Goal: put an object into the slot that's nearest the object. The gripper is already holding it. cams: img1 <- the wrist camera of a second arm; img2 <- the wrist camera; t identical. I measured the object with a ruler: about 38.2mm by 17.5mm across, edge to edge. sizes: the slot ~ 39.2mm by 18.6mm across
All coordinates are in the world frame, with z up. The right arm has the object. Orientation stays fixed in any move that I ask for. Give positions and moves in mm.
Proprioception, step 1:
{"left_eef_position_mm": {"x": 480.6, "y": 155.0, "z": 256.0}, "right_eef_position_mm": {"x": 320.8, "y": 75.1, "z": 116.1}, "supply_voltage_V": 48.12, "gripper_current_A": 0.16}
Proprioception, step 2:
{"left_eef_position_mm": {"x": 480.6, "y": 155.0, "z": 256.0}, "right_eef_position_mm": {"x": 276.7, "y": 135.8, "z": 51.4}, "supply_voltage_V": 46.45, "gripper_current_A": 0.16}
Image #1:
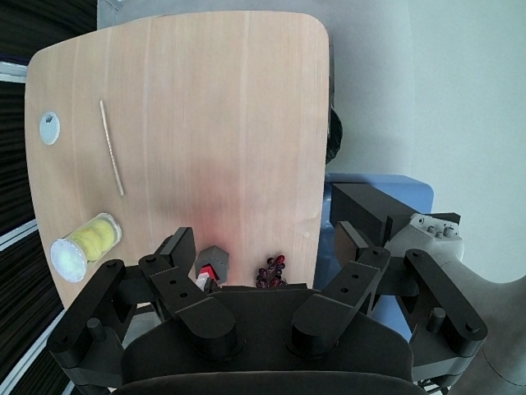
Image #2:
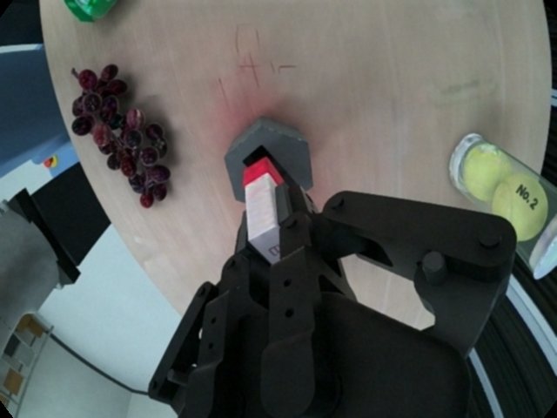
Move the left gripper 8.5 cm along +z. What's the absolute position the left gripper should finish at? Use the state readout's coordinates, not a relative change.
{"x": 480.6, "y": 155.0, "z": 341.0}
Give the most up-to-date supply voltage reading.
46.45 V
